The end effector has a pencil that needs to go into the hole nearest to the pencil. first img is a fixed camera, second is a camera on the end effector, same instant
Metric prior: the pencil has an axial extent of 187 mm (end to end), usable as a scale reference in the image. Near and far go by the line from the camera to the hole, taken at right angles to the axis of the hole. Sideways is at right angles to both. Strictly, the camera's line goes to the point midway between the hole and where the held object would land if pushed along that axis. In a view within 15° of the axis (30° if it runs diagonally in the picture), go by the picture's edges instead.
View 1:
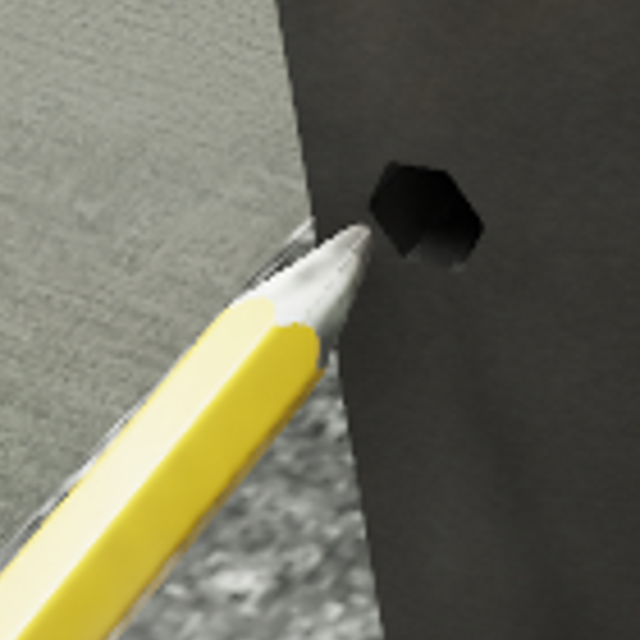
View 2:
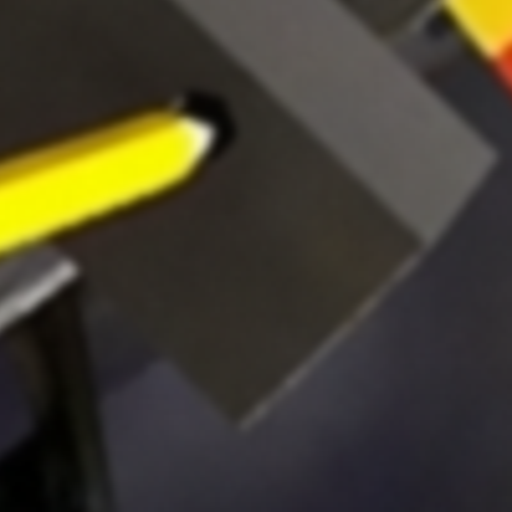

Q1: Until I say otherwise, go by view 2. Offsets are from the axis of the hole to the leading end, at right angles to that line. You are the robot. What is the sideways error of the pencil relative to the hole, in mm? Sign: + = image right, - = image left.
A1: +2.0 mm
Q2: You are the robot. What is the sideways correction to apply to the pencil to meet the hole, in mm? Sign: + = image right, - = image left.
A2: -2.0 mm
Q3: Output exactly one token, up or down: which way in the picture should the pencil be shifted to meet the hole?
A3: down
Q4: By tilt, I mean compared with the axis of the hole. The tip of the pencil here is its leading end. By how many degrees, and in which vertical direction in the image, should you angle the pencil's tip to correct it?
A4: 9.3° up
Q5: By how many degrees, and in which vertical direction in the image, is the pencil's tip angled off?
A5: 9.3° down
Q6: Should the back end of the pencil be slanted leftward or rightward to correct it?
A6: It should be slanted rightward.
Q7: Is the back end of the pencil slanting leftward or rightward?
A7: It slants leftward.
